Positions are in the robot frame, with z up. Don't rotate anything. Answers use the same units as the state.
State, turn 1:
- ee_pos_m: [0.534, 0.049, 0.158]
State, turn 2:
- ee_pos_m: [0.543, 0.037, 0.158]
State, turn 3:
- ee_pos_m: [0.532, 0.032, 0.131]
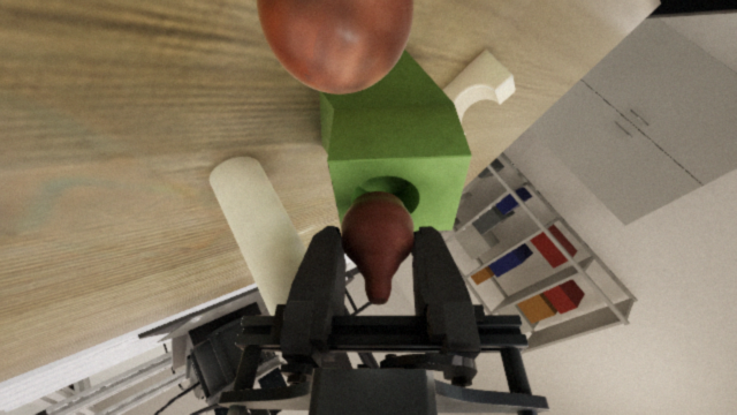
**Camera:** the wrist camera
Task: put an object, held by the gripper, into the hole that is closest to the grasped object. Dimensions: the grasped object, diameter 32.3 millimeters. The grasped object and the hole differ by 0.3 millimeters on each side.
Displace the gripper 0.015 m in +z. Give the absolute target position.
[0.532, 0.032, 0.146]

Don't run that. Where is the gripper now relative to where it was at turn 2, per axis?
[-0.011, -0.005, -0.027]
